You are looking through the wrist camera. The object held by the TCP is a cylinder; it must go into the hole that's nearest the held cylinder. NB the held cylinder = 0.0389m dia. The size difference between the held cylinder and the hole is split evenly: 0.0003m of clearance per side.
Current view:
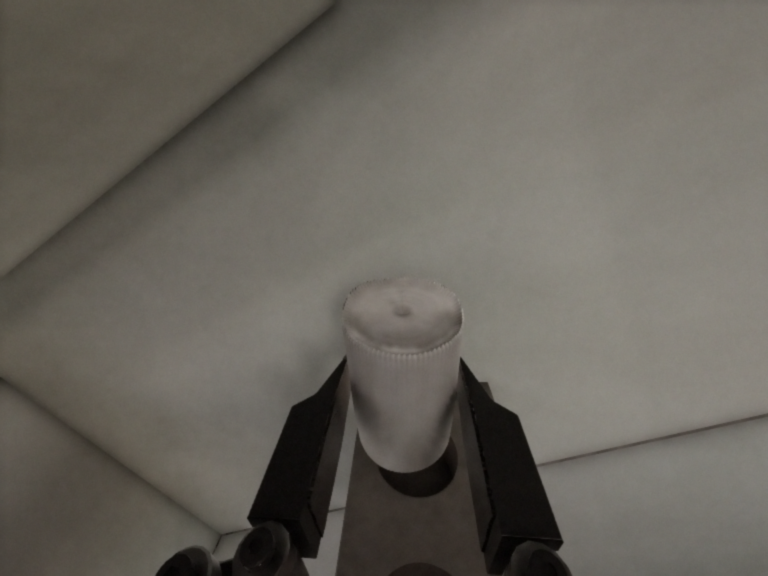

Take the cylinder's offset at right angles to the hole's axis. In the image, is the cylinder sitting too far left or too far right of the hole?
Left
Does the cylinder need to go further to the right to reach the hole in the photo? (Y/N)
Y
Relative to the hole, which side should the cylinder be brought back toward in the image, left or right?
Right
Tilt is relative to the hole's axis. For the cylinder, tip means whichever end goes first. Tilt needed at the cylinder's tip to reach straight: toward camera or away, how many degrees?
Toward, 7°
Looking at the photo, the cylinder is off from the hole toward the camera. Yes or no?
Yes
